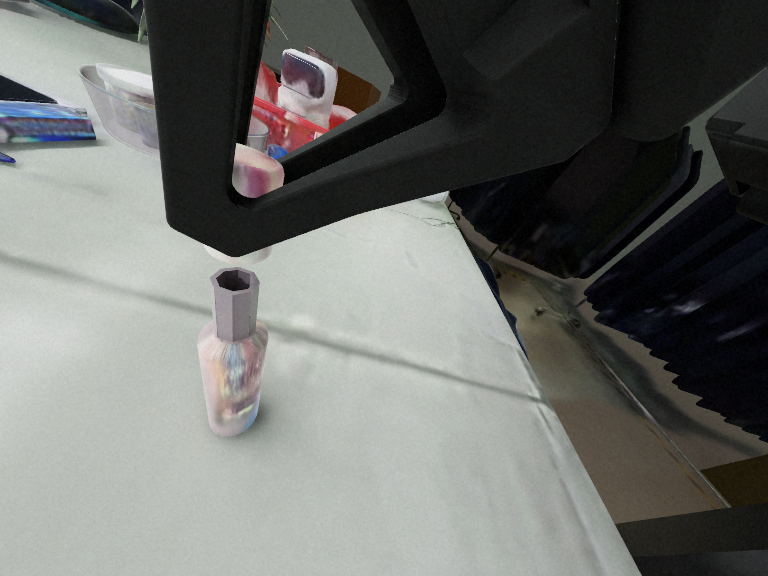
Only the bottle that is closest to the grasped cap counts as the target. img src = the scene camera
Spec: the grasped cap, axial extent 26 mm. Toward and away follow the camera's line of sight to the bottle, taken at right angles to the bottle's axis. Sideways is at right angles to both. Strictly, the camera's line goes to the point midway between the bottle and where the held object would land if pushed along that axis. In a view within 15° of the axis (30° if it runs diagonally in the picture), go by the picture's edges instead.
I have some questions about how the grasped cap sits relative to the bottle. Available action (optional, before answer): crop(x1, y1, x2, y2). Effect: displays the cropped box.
crop(110, 110, 330, 330)
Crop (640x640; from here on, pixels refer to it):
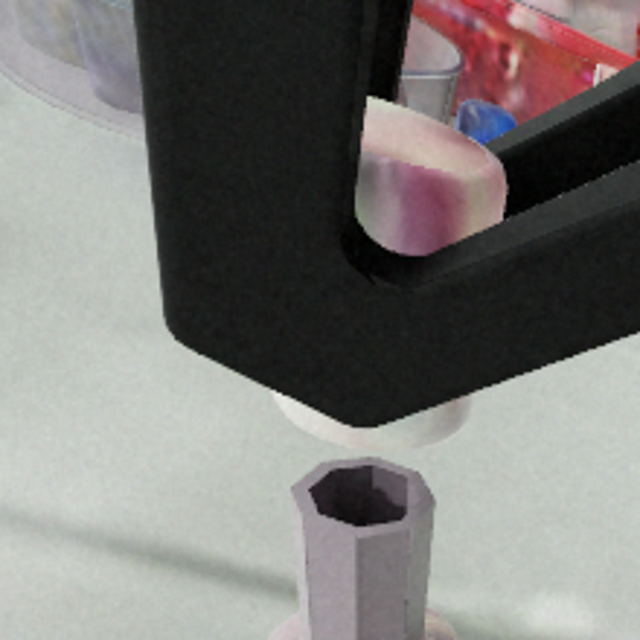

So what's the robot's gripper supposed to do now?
Move the grasped cap 0.0009 m left and 0.0030 m to the near side. Then slide it straight on.

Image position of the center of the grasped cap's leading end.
(377, 403)

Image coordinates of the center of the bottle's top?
(366, 494)

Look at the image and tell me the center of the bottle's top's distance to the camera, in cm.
8.3 cm

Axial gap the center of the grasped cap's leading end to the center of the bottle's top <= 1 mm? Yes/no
no

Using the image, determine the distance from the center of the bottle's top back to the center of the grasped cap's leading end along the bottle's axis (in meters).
0.0095

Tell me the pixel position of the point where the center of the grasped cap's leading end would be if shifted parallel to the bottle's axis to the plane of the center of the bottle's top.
(376, 476)

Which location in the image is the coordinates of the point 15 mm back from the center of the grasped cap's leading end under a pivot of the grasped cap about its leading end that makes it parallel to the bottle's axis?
(380, 261)
